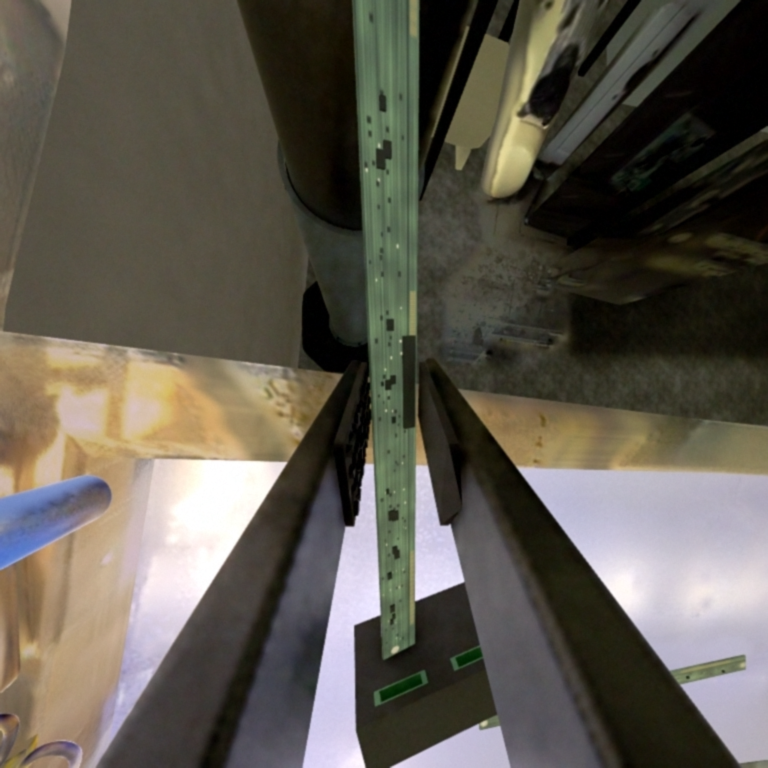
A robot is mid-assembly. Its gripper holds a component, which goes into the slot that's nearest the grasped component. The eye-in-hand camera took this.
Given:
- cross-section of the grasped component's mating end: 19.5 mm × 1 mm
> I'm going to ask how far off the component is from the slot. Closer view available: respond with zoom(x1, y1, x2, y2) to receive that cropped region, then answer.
zoom(240, 528, 480, 768)
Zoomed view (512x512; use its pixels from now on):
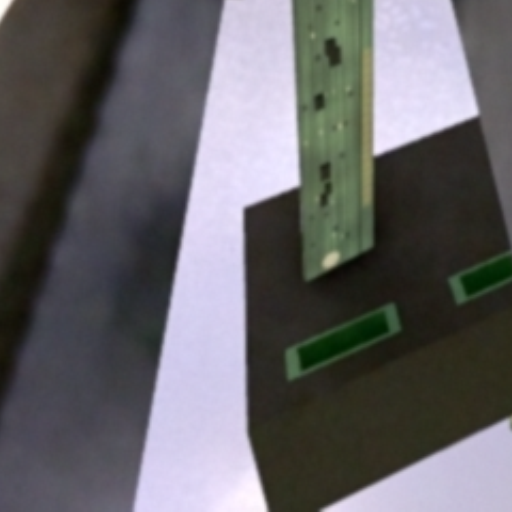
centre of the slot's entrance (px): (343, 340)
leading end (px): (338, 261)
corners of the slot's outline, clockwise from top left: (296, 348), (384, 309), (390, 332), (298, 373)
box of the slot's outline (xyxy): [296, 309, 390, 373]
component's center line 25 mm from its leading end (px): (337, 195)
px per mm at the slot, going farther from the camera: 5.4
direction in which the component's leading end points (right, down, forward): [0.03, 0.97, 0.25]
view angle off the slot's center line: 36 deg
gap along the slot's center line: 3.9 mm
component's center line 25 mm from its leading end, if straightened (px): (317, 174)
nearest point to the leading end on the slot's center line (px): (339, 325)
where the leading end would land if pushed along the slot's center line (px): (342, 275)
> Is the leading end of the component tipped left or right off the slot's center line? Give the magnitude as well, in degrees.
8 deg left
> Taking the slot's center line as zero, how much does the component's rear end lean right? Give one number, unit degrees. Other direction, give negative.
8
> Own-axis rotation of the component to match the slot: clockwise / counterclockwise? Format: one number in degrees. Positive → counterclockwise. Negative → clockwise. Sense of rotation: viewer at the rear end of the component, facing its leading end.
-9
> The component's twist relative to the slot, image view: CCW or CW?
CCW
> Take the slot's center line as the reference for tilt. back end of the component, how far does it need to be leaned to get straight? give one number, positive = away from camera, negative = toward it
+15°
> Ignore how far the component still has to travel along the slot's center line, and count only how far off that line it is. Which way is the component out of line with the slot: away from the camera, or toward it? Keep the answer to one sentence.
It is out of line away from the camera.
